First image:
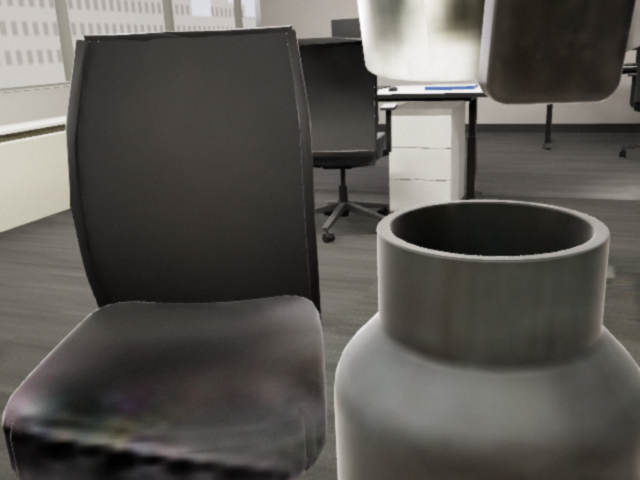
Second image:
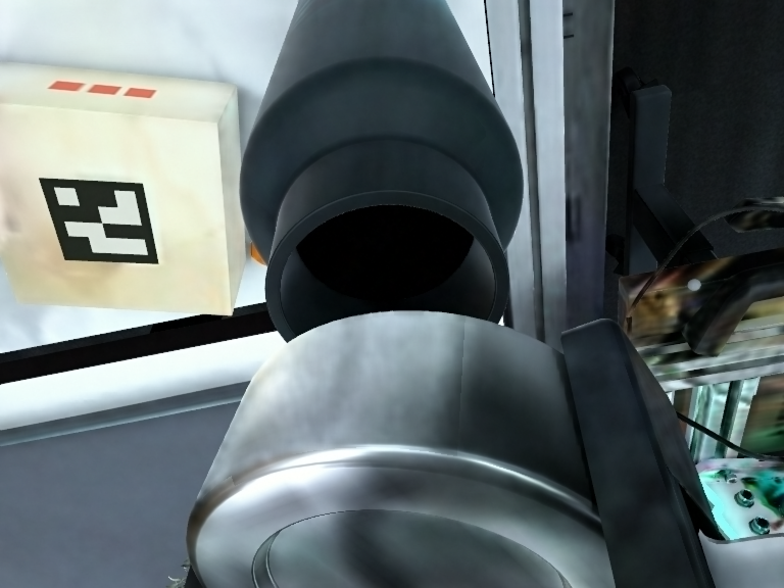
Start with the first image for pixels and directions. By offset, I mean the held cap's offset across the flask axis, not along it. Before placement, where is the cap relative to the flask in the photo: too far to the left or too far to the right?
It's too far to the right.
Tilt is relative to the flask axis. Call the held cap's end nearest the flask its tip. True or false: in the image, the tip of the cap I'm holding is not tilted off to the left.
True
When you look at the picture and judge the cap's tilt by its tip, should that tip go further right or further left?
The tip should go further left.
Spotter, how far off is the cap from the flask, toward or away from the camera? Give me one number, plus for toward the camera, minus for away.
-4.0 mm
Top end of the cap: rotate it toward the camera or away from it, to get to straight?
Away
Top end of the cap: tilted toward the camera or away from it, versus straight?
Toward
